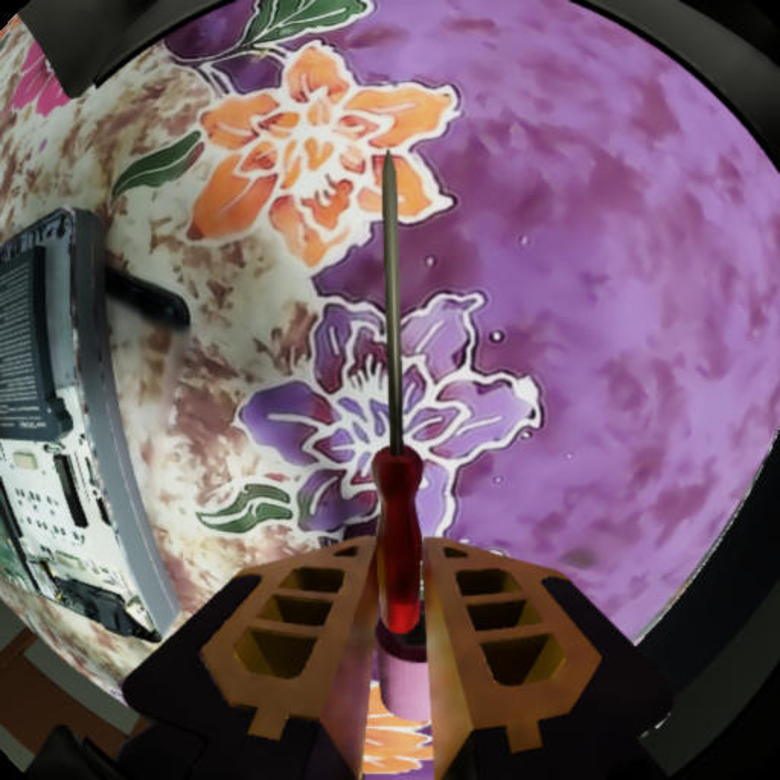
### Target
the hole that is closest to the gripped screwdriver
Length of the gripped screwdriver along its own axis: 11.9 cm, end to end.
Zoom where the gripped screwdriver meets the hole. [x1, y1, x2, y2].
[300, 520, 490, 710]
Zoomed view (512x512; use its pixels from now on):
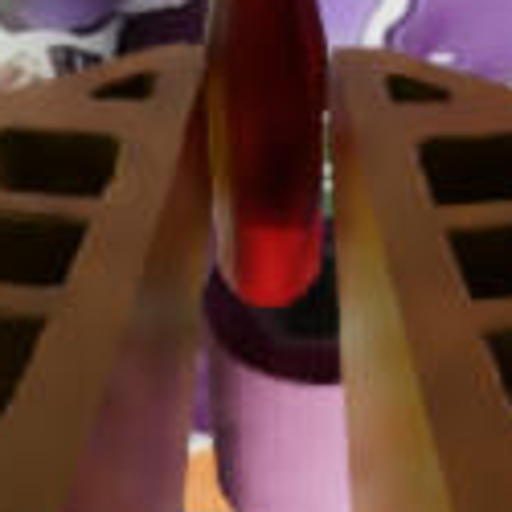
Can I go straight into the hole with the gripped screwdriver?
Not yet. Tilt the gripped screwdriver's tail end 5° to the far side, pivoting on its leading end. Shift the gripped screwdriver 6.0 mm right and 3.5 mm to the far side. Then guide it straight in.
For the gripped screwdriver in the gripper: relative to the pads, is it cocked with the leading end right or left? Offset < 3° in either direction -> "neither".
neither
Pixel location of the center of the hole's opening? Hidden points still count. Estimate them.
[323, 294]
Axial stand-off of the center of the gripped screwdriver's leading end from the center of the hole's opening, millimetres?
6.1 mm
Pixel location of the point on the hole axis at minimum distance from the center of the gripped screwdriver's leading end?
[324, 261]
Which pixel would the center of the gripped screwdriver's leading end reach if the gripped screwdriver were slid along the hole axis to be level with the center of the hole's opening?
[270, 316]
